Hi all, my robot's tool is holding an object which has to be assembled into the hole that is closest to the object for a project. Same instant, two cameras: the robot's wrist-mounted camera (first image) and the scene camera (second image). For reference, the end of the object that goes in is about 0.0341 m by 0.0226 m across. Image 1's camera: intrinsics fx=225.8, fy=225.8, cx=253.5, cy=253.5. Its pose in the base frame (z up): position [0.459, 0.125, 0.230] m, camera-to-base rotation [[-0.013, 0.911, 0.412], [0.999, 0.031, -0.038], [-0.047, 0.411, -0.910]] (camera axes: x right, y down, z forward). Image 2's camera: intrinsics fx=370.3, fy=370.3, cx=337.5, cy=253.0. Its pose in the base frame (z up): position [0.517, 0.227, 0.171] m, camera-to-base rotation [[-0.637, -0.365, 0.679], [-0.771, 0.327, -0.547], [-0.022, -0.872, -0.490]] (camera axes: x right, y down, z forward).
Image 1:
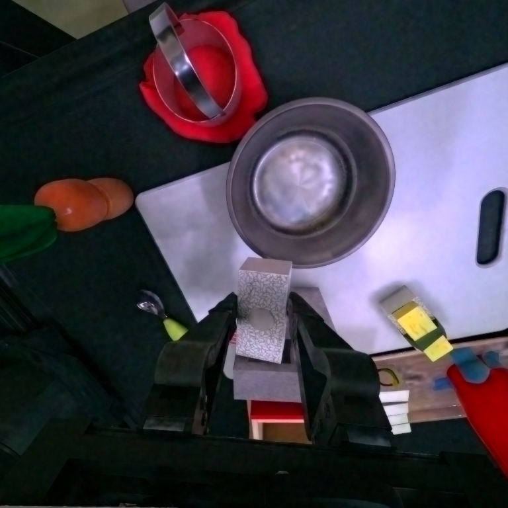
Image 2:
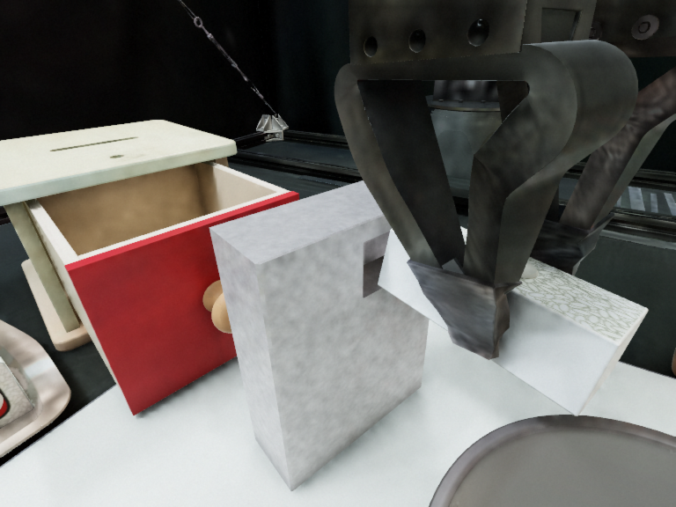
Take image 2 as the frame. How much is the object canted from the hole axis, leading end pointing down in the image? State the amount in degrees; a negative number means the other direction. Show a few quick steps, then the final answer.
Leading end at [412, 250]
50 mm back along its center line: [540, 317]
If it were straight, that would be at [542, 311]
The difference has a component of 6.7 px down in the image
At about 3.36 px/mm, that's 6.7 / 3.36 = 2.0 mm
Its rear end leans asin(2.0 / 50) = 2° that way, so its leading end points up in the image
So: -2
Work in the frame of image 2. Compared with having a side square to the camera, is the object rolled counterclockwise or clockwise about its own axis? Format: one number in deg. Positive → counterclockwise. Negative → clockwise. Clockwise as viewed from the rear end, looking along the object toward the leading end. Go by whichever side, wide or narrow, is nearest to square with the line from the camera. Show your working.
Across its leading end, its midline runs from [405, 276] to [419, 223]
Square to the camera, that would run from [398, 276] to [426, 224]
So it's rolled about 25° counterclockwise
So: 25
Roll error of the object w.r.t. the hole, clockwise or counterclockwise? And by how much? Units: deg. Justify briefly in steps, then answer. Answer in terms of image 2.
Across its leading end, its midline runs from [405, 276] to [419, 223]
Matched to the hole, that would run from [409, 274] to [415, 224]
So it's rolled about 12° clockwise
So: 12 degrees clockwise
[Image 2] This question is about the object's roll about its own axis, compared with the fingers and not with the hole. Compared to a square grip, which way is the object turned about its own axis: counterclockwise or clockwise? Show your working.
Across its leading end, its midline runs from [405, 276] to [419, 223]
Square in the fingers, that would run from [409, 274] to [415, 224]
So it's rolled about 11° clockwise
So: Clockwise
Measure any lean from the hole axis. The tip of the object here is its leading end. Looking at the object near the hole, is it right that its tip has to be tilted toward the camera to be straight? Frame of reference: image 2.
No
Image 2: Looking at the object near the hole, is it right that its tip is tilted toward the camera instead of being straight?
Yes
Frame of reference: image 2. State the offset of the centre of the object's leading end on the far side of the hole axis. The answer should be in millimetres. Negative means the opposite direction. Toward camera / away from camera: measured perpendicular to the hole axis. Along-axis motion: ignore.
6.2
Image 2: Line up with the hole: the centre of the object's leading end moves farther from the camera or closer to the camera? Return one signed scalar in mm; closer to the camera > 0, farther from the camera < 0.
6.2
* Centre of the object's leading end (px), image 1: [261, 348]
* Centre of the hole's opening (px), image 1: [270, 349]
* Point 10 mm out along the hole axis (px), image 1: [271, 340]
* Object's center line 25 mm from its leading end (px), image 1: [261, 321]
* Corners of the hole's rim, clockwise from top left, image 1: [249, 337], [291, 339], [295, 363], [247, 361]
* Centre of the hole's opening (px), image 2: [396, 255]
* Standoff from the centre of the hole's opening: 1.3 mm
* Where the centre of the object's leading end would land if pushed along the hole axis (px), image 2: [409, 249]
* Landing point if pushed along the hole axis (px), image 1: [260, 349]
